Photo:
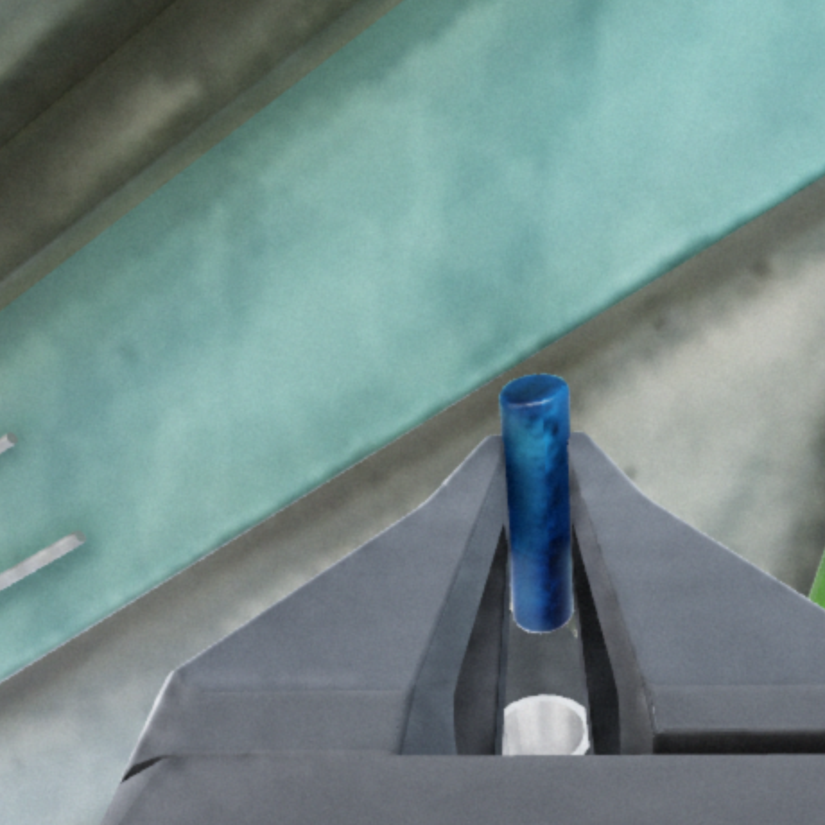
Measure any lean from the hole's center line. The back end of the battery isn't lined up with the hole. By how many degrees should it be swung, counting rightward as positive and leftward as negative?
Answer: -3°

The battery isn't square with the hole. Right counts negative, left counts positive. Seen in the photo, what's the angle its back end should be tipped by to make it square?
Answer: 3°

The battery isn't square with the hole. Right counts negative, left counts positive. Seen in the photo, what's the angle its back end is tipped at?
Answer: -3°

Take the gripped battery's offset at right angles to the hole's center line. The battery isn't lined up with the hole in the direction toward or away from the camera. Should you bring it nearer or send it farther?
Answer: Nearer

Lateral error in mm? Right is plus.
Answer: 3.4 mm

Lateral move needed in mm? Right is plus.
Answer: -3.4 mm

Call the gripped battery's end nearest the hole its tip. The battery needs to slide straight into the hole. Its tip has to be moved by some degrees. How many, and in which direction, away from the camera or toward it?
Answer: 6 degrees, toward the camera.

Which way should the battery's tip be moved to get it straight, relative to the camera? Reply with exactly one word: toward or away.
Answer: toward

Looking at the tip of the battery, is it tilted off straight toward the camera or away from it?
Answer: Away
